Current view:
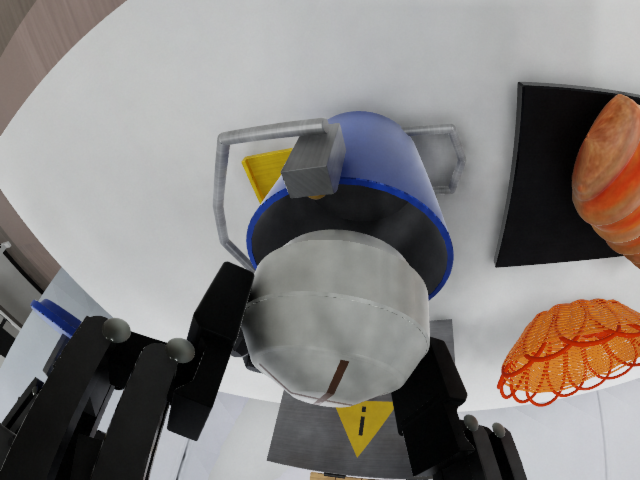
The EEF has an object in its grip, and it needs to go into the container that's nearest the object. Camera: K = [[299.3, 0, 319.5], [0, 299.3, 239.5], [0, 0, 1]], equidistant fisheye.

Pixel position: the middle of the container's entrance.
(347, 267)
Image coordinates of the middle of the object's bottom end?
(343, 276)
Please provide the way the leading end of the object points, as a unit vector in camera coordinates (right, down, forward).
[0.17, -0.72, 0.67]
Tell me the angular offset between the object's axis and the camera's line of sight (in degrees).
53.5°
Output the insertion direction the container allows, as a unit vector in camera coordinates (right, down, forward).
[0.17, -0.70, 0.69]
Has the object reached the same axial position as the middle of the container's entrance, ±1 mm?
no
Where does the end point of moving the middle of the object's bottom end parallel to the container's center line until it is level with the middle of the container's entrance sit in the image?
(347, 250)
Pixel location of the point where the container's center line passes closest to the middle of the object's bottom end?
(343, 292)
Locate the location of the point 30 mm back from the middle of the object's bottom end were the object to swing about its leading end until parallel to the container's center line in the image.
(325, 381)
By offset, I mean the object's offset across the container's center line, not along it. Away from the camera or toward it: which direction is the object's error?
Toward the camera.
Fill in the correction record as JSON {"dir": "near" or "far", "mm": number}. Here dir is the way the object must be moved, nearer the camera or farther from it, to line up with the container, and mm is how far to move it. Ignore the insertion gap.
{"dir": "far", "mm": 7.7}
